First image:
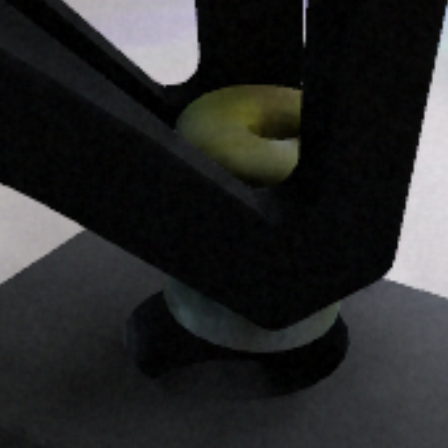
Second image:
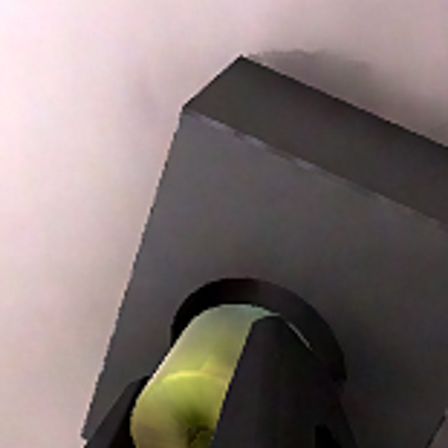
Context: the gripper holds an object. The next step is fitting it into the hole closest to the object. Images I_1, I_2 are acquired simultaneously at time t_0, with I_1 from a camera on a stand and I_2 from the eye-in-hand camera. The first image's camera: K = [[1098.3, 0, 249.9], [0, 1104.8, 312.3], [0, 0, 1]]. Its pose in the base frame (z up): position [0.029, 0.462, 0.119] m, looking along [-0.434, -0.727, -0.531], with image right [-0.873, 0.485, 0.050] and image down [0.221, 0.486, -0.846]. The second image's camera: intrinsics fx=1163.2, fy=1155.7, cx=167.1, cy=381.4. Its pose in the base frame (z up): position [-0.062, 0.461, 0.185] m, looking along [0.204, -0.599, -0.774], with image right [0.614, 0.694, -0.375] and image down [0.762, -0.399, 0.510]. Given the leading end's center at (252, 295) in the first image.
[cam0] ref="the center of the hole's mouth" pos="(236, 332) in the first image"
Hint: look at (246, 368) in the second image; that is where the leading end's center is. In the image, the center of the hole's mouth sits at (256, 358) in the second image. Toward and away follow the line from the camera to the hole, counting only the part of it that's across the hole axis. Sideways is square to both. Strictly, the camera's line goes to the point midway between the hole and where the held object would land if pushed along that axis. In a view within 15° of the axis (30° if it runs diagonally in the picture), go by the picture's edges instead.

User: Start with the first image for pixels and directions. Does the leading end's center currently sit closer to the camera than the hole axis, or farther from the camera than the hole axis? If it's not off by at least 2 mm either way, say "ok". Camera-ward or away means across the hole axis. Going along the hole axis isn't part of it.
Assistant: ok

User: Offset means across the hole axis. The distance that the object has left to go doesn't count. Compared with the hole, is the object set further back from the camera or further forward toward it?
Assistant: Further forward

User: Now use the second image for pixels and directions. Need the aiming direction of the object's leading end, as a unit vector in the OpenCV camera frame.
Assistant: [0.31, -0.44, 0.84]

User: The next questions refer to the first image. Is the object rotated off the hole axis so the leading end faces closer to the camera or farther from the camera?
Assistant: farther

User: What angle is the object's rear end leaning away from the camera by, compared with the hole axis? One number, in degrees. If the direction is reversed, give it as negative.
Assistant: -5

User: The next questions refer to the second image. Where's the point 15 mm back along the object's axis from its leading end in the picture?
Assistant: (216, 419)

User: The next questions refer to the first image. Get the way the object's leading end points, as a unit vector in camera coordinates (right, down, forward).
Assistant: [-0.13, 0.79, 0.59]

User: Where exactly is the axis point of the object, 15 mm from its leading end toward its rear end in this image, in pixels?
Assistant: (270, 177)

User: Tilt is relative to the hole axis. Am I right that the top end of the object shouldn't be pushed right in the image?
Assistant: Yes

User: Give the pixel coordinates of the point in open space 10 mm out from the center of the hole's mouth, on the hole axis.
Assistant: (240, 256)

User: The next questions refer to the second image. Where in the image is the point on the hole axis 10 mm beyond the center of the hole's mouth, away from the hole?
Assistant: (233, 394)

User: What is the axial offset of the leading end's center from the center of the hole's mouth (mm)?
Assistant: 5.5

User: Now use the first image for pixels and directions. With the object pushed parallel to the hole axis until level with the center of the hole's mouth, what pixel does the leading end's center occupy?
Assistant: (249, 336)

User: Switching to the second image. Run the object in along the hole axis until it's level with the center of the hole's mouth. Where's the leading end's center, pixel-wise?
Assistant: (259, 349)
